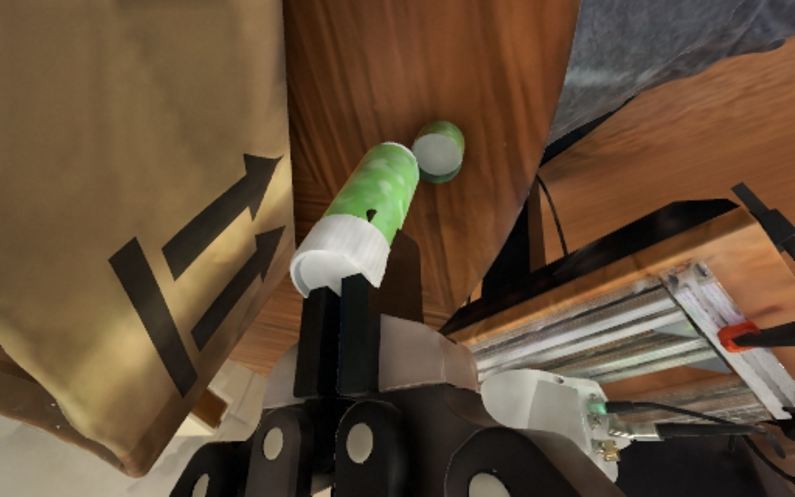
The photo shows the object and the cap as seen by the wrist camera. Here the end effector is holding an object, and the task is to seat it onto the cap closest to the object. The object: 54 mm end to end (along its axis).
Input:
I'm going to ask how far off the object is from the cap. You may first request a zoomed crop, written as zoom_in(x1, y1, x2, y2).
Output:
zoom_in(220, 0, 520, 300)
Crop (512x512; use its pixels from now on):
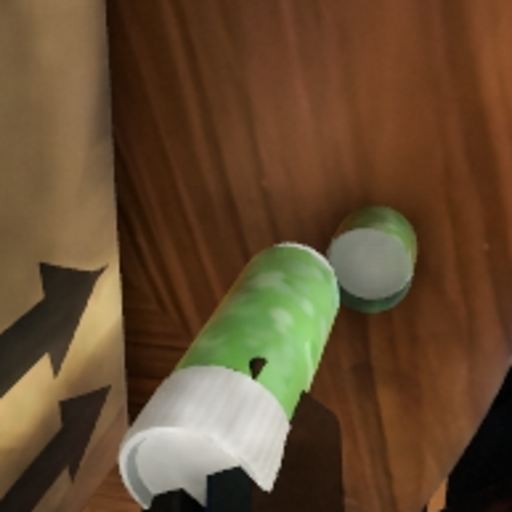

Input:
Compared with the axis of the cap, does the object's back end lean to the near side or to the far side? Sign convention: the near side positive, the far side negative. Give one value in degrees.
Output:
0

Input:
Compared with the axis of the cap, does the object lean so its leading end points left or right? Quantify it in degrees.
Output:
Left, 1°
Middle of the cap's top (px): (369, 262)
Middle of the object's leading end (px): (295, 282)
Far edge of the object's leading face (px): (281, 317)
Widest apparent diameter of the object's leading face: 88 px
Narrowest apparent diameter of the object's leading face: 77 px
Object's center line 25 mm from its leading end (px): (258, 355)
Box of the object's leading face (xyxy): [253, 240, 338, 321]
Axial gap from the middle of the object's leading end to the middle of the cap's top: 18.3 mm
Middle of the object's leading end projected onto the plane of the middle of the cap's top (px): (316, 243)
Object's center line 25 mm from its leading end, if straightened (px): (257, 355)
